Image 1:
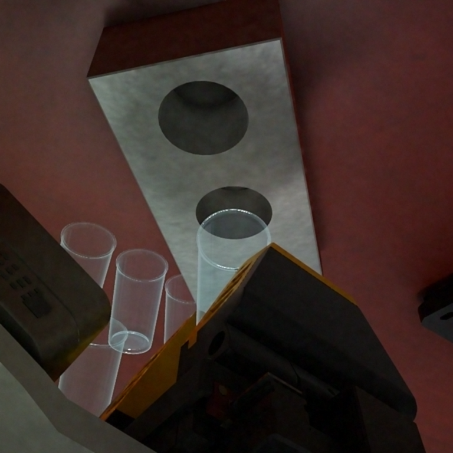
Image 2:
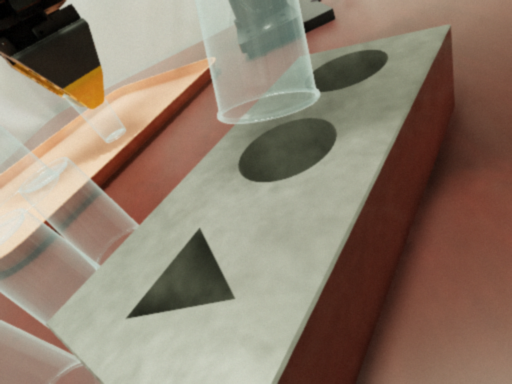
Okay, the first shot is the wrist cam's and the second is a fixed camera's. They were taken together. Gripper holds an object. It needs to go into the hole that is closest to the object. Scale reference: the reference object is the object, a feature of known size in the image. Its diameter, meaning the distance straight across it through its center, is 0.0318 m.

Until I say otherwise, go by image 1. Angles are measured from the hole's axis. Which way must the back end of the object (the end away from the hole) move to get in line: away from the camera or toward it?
Away from the camera
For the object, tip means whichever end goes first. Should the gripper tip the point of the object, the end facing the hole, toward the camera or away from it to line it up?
Toward the camera
